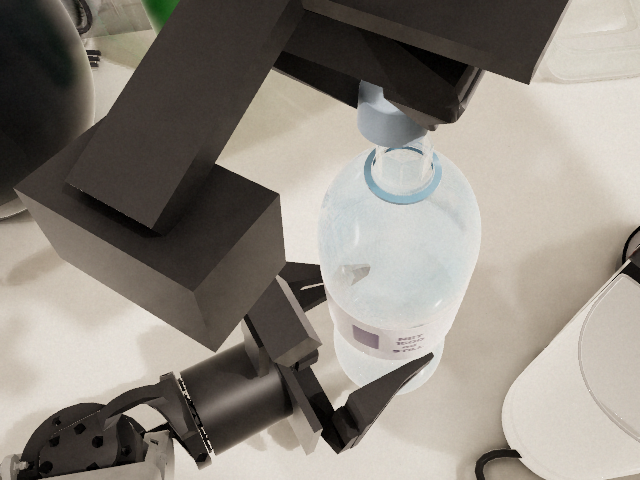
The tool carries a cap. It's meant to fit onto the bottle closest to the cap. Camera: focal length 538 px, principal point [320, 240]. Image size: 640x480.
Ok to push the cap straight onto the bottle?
No. Tilt the cap's back end 2° left and 6° closer to the camera, pivoting on its lower end. Move the cap 5.1 mm right and 6.0 mm closer to the camera. Then push it straight on.
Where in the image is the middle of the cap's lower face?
[393, 121]
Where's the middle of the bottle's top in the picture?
[404, 142]
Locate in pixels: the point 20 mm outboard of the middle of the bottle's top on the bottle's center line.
[407, 107]
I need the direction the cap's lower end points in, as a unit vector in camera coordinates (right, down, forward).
[0.03, 0.55, 0.83]
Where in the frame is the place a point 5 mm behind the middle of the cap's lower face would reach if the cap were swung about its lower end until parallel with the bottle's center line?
[393, 112]
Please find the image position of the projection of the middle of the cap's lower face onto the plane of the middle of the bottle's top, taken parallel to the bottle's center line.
[392, 129]
